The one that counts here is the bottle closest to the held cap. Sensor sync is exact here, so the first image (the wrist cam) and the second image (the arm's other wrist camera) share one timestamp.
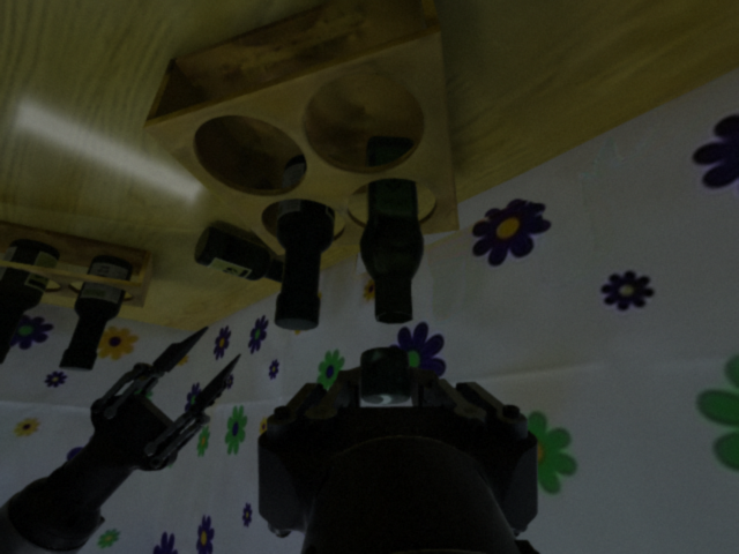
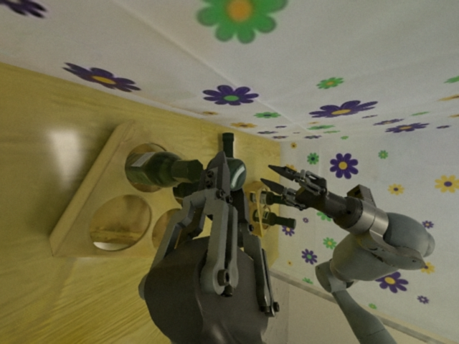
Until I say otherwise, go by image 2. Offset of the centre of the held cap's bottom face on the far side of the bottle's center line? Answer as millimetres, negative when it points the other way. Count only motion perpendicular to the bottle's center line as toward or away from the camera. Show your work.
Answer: Image 2: leading end at (216,171), bottle at (195,171)
Image 1: leading end at (384,354), bottle at (394,318)
Let g be the gap along the axis, d the offset away from image 2's camera, and s the offset downward in image 2
s ≈ -0.9 mm
In image 2 it looks 21.7 mm out along the axis: 0.67 g + 0.74 d = 21.7
In image 1 it looks 23.1 mm out along the axis: 0.95 g + 0.18 d - 0.26 s = 23.1
Solving: g = 22.3 mm, d = 9.1 mm
Final answer: 9.1
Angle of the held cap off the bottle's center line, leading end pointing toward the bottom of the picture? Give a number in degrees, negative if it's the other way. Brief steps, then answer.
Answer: Leading end at (216,171)
20 mm back along its center line: (230,173)
If it were straight, that would be at (232,172)
The difference has a component of 1.9 px toward the bottom of the picture
At about 1.03 px/mm, that's 1.9 / 1.03 = 1.8 mm
Its tail end leans asin(1.8 / 20) = 5° that way, so its leading end points toward the top of the picture
Final answer: -5
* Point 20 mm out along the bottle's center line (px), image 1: (395,348)
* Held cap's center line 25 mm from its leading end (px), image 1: (385,393)
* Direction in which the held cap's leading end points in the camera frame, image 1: [0.00, -0.85, 0.53]
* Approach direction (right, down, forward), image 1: [0.00, -0.90, 0.43]
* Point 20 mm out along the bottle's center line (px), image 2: (208,171)
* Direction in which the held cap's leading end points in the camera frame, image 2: [-0.75, -0.13, 0.65]
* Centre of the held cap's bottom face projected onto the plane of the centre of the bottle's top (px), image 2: (201,170)
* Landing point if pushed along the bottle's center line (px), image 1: (384,321)
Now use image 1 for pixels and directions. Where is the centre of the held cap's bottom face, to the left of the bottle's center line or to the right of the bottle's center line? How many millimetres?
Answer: Left, 6.9 mm
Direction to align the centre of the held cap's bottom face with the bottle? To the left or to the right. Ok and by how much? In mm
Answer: Right, 6.9 mm
